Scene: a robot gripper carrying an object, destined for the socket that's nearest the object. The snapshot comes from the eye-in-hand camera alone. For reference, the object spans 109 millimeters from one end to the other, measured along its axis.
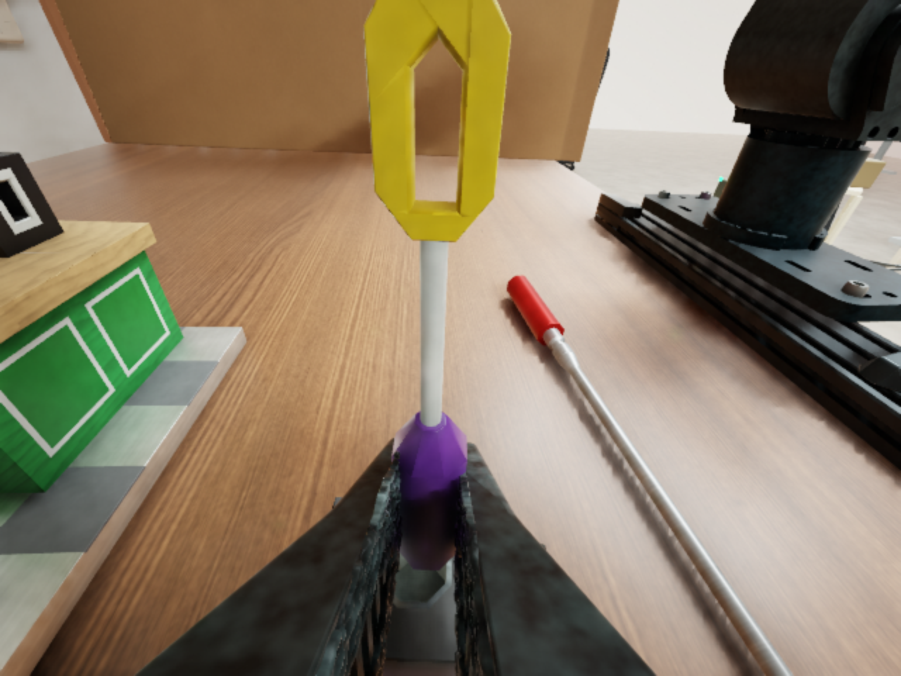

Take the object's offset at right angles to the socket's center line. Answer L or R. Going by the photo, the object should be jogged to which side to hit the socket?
L
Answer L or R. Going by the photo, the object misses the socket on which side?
R
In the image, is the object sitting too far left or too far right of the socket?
Right
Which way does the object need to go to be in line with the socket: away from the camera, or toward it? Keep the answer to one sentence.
It needs to go toward the camera.
